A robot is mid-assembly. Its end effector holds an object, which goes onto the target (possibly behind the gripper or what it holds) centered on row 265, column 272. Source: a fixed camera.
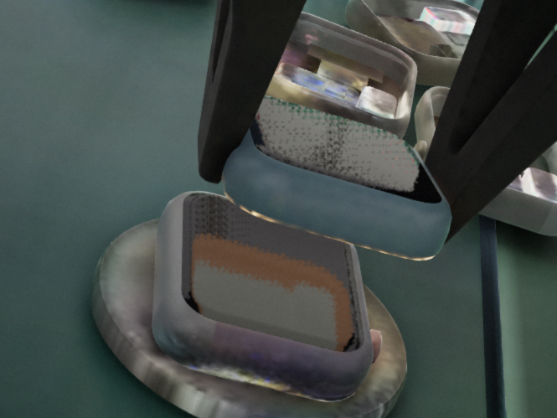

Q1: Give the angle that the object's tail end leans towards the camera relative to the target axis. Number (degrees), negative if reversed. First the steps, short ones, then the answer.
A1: If it were straight, the object would be seen about 62° from end-on
It's seen about 74° from end-on
Its tail end leans 74 - 62 = 12° further from the camera, so its bottom points nearer to the camera
Answer: -12
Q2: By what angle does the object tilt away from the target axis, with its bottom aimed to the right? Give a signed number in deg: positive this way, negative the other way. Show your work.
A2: Bottom at (320, 194)
10 mm back along its center line: (339, 139)
If it were straight, that would be at (341, 145)
The difference has a component of 3.5 px to the left
At about 6.06 px/mm, that's 3.5 / 6.06 = 0.6 mm
Its tail end leans asin(0.6 / 10) = 3° that way, so its bottom points to the right
Answer: 3
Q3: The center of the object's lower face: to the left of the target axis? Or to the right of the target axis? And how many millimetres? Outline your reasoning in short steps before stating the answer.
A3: Bottom at (320, 194), target at (272, 265)
Gap along the axis ≈ 15.3 mm
Pushed straight on, it lands at (289, 267)
Its miss has a component of 16.8 px to the right
Scale that way ≈ 5.86 px/mm
Offset = 16.8 / 5.86 = 2.9 mm
Answer: 2.9 mm right
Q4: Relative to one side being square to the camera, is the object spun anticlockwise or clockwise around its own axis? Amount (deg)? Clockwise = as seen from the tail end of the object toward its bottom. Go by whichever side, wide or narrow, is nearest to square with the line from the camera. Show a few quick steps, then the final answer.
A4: Across its bottom, its midline runs from (215, 165) to (421, 222)
Square to the camera, that would run from (217, 158) to (423, 230)
So it's rolled about 13° anticlockwise
Answer: 13 degrees anticlockwise
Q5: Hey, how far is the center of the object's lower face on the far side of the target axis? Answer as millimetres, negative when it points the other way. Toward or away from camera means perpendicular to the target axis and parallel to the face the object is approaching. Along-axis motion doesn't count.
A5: 1.6
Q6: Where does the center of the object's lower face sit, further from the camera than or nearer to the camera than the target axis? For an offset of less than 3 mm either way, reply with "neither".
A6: neither
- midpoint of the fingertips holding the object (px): (317, 198)
